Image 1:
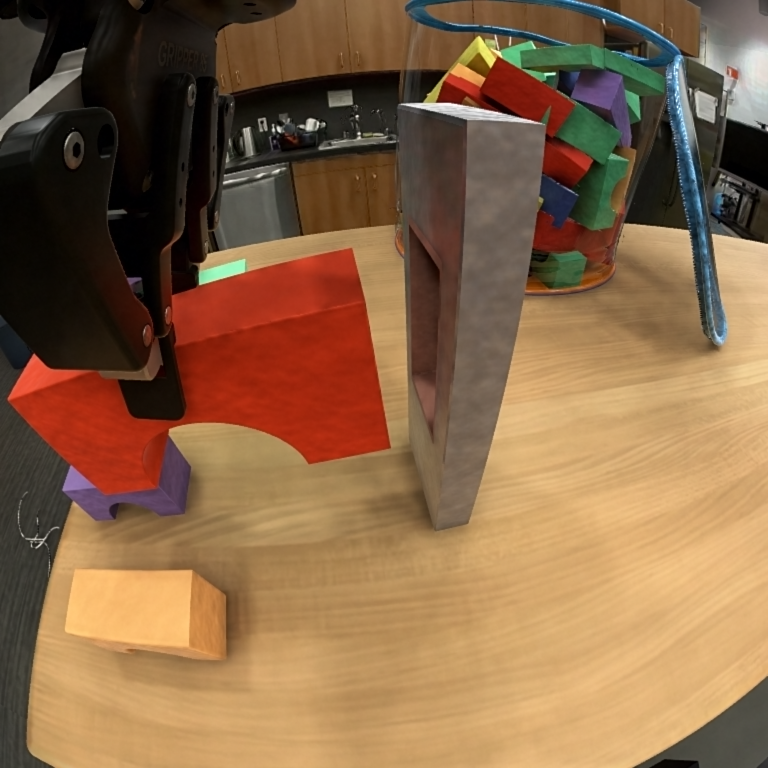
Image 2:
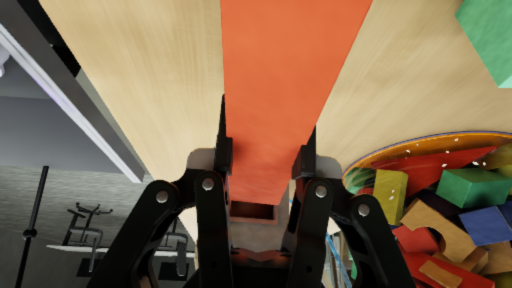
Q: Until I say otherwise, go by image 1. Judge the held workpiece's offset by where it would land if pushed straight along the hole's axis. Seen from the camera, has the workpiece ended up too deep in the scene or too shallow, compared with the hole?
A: Too deep
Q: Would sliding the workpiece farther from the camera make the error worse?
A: Yes
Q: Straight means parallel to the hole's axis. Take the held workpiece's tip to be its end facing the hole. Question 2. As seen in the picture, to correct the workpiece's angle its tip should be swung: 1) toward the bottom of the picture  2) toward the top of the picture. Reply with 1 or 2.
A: 1
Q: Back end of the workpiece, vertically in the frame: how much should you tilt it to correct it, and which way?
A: 2.2°, up
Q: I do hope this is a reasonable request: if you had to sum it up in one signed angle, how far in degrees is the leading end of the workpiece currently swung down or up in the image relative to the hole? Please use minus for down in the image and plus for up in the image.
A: +2.2°
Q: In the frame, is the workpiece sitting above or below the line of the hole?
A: Below
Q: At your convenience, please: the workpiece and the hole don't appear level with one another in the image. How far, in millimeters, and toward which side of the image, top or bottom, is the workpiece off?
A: Toward the bottom, 4.2 mm
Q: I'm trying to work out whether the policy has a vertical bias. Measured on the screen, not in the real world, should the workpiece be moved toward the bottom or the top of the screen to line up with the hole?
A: Top
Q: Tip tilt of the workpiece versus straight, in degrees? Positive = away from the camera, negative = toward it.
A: -2.4°
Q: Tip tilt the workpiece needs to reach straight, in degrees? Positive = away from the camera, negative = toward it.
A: +2.4°
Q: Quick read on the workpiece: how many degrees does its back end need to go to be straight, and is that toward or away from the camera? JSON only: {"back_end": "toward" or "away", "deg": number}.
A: {"back_end": "toward", "deg": 2.4}
